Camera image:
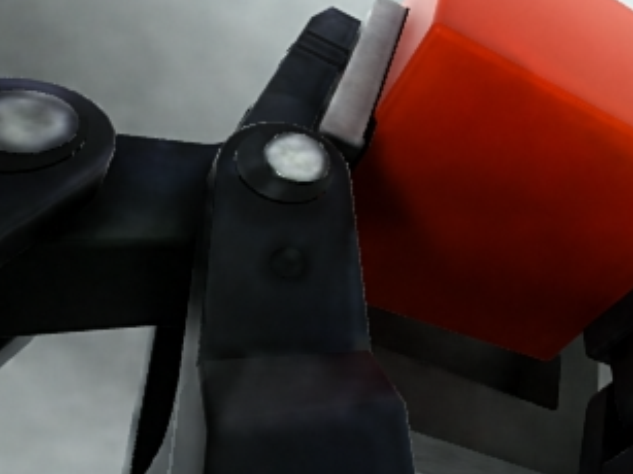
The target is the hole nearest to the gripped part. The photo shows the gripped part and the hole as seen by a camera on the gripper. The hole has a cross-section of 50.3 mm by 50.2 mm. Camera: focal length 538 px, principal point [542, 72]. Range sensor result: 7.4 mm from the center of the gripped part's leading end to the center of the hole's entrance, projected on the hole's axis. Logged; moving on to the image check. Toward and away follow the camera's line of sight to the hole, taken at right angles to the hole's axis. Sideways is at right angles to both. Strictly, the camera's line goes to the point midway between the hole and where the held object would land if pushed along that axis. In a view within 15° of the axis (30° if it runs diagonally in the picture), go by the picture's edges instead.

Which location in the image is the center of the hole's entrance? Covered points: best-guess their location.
[469, 245]
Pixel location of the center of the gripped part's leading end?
[439, 210]
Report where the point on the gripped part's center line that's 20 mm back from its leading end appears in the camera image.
[491, 144]
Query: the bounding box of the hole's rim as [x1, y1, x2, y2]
[303, 112, 573, 412]
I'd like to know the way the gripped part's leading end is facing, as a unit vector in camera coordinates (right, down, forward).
[-0.56, 0.71, 0.42]
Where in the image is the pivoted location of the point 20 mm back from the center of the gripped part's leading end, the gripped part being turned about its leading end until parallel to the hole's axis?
[486, 156]
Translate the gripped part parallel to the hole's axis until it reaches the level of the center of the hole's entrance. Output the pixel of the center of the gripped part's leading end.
[423, 227]
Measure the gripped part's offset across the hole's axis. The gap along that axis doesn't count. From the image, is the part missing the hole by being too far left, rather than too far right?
Yes
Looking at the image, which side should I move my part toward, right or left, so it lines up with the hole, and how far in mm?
Right, 9.5 mm
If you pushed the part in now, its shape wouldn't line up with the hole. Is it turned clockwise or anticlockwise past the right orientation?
It's turned anticlockwise past it.
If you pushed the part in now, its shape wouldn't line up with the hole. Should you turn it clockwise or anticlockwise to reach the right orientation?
Turn it clockwise.
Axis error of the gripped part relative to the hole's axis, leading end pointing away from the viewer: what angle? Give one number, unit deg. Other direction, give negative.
-9.7
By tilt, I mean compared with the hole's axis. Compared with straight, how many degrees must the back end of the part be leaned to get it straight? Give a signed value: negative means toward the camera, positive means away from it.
-9.7°
